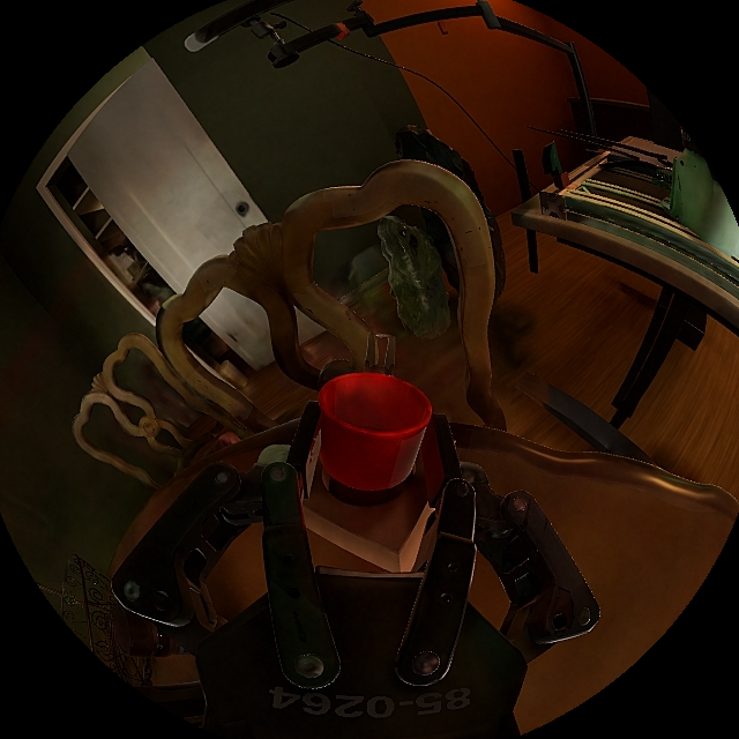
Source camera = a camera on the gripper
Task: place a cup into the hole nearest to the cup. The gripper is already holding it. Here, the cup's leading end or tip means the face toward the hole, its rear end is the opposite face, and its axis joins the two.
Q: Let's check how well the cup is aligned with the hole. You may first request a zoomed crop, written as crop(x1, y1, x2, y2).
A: crop(280, 340, 480, 540)
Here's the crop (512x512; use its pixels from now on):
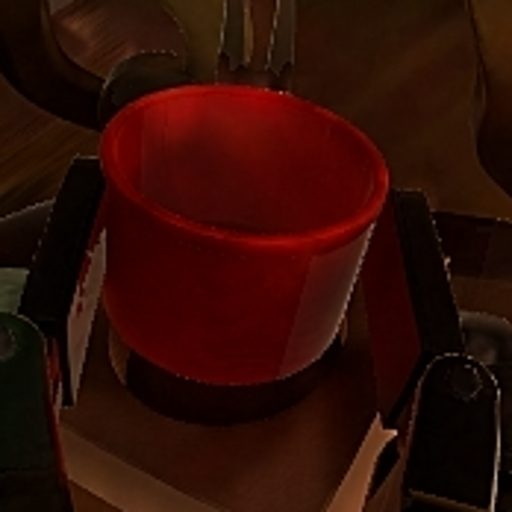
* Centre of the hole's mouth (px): (225, 323)
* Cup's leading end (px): (222, 294)
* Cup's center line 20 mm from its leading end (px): (235, 219)
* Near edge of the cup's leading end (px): (243, 387)
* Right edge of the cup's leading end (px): (336, 292)
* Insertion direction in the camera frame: [0.11, 0.85, 0.52]
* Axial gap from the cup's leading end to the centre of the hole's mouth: 7.8 mm
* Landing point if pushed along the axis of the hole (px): (227, 318)

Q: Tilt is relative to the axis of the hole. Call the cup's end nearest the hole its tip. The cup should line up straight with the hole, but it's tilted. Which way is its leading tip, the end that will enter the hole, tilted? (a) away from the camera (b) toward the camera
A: b

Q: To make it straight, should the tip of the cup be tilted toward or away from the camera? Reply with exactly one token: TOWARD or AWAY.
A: AWAY

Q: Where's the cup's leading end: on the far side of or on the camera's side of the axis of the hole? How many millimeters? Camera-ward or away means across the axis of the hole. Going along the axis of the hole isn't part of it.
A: 1.4 mm to the far side

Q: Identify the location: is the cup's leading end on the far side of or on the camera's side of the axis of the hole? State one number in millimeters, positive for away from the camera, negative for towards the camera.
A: 1.4

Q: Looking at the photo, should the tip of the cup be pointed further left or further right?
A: It should be pointed further right.

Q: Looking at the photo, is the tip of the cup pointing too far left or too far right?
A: It's pointing too far left.
